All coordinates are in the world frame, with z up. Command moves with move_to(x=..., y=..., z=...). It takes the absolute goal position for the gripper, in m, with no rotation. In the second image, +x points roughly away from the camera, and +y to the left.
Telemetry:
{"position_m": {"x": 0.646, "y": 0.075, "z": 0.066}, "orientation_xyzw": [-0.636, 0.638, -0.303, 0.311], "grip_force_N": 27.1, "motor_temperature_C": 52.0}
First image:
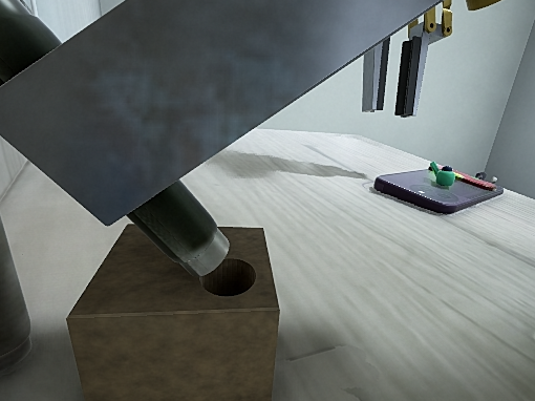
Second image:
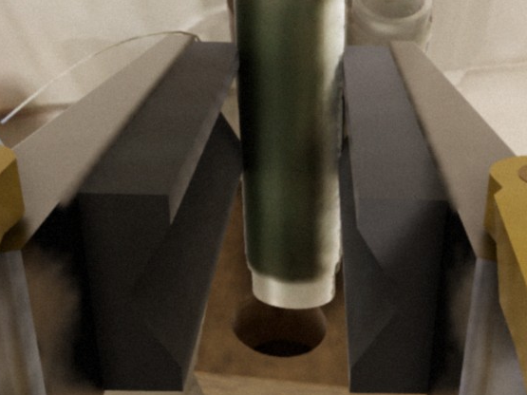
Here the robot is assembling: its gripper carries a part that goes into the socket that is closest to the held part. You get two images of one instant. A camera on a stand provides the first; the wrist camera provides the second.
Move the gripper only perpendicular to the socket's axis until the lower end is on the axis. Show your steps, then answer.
Now at {"x": 0.646, "y": 0.075, "z": 0.066}
Move by {"x": -0.004, "y": 0.003, "z": 0.000}
x: 0.646 - 0.004 = 0.642
y: 0.075 + 0.003 = 0.078
z: 0.066 + 0.000 = 0.066
=> move_to(x=0.642, y=0.078, z=0.066)

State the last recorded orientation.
[-0.636, 0.638, -0.303, 0.311]
